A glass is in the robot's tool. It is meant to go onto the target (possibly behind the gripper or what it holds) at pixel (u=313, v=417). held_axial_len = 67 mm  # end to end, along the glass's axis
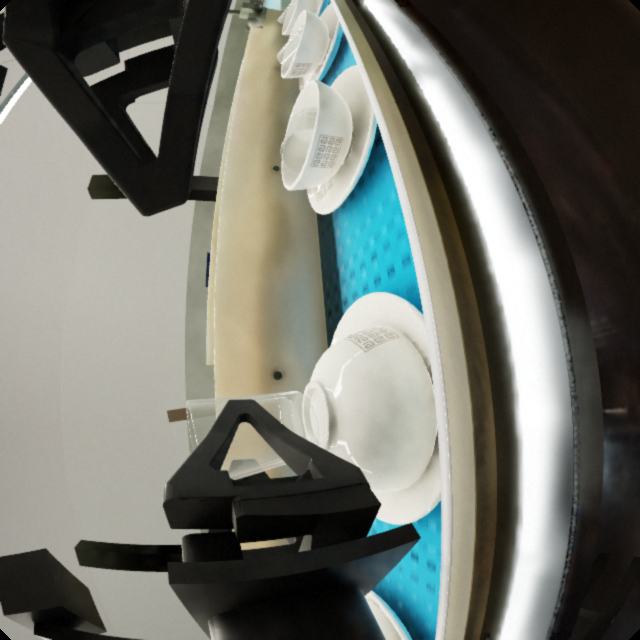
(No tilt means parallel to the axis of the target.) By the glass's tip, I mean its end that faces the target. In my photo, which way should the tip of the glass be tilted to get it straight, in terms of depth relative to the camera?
Toward the camera
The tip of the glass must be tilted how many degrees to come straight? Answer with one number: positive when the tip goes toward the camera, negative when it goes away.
+7°
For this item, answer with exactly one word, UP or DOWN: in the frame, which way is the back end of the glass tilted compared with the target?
DOWN
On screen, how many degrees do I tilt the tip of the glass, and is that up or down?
7°, down
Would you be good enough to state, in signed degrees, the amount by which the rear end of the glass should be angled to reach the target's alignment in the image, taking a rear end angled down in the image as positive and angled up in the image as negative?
-7°
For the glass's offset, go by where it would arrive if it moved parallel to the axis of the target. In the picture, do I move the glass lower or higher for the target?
Move it higher in the picture.
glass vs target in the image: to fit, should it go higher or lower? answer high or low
high
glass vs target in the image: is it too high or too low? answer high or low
low
